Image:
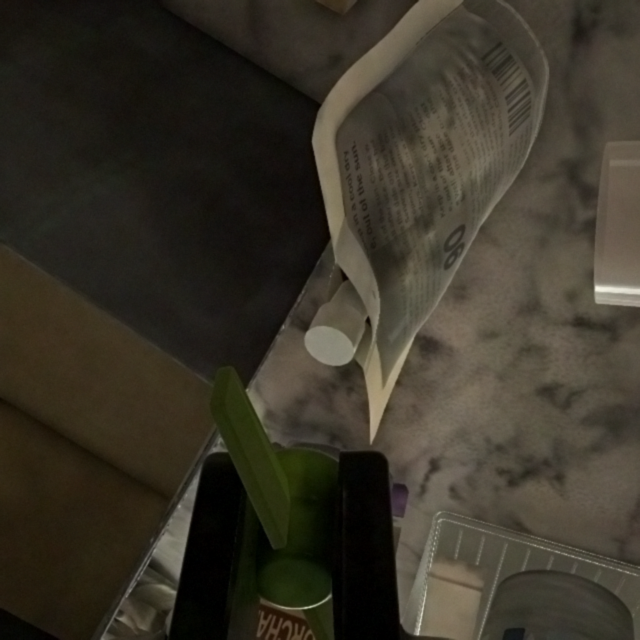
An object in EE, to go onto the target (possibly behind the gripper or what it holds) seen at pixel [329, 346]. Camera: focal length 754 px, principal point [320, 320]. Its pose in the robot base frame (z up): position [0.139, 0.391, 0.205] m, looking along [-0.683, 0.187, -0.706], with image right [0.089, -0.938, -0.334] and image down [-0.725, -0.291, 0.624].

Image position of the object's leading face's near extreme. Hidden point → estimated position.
[314, 442]

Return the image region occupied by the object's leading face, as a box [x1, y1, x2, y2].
[247, 440, 351, 515]

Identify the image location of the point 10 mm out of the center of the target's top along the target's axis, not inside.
[310, 383]

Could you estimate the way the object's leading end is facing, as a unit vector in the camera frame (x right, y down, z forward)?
[0.03, -0.55, 0.84]

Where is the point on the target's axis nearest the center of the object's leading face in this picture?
[274, 454]

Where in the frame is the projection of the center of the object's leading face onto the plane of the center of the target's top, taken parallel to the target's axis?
[350, 369]

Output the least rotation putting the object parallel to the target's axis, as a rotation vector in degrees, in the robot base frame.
[-17, -10, 0]

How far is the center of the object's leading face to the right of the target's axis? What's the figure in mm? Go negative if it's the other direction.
5.4

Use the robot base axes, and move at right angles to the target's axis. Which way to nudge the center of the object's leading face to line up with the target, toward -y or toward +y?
+y

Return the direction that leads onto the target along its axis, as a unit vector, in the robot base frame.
[0.00, 0.00, -1.00]

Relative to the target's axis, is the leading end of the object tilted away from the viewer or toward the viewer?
Away

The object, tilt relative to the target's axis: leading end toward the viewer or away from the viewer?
Away
